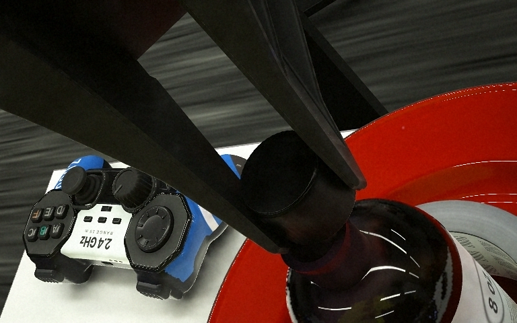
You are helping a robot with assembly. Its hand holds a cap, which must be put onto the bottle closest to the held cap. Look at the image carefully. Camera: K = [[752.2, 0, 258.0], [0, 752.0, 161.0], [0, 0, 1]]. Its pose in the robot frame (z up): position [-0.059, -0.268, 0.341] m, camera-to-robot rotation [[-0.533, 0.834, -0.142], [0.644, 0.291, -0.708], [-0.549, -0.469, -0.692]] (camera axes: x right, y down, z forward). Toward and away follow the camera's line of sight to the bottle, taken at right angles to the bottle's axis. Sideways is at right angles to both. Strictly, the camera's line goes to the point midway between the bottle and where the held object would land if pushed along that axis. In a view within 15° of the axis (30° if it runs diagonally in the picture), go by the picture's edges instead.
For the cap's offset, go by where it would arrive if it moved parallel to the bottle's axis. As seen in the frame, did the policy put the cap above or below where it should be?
Above

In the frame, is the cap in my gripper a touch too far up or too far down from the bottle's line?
up

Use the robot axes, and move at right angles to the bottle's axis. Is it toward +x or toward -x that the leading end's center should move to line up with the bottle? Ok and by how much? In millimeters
8.8 mm +x

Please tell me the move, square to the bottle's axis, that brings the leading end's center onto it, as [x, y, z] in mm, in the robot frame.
[8.8, 2.2, 0.0]

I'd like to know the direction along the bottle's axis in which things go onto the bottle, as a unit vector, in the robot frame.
[0.00, 0.00, -1.00]

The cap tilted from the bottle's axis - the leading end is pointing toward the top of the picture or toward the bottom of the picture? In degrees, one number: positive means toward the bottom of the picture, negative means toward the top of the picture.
-3

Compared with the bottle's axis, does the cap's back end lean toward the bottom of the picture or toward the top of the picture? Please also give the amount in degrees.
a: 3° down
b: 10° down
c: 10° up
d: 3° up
a

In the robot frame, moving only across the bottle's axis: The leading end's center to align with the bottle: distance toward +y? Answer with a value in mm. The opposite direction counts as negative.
2.2

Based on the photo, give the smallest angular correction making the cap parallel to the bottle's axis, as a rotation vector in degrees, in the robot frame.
[1, -3, 0]

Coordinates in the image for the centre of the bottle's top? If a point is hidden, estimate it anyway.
(311,235)

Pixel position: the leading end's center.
(315,201)

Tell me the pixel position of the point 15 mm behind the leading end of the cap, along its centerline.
(287,180)

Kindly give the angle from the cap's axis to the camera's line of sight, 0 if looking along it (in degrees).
40

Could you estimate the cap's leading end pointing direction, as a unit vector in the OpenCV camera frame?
[0.57, 0.42, 0.71]

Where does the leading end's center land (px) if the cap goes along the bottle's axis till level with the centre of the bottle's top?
(322,207)

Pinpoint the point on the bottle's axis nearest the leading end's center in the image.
(304,230)
